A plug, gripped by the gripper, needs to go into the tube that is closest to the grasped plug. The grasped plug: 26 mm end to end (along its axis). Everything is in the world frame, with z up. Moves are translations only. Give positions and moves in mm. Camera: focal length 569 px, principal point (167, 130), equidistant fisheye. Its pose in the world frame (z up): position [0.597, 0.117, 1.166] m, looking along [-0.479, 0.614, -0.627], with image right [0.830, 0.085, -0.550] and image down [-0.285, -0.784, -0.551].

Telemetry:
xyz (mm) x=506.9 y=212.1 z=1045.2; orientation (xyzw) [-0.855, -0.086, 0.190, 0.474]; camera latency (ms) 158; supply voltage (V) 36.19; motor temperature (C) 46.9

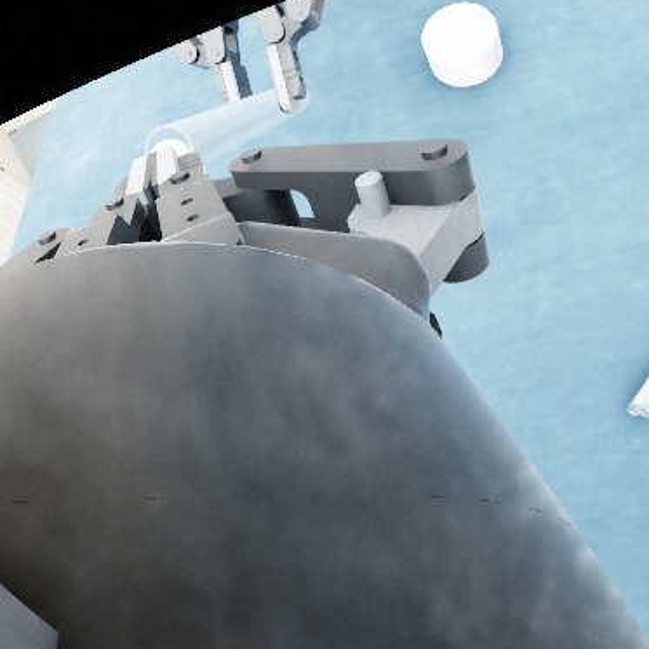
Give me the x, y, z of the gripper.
x=506.9 y=212.1 z=1045.2
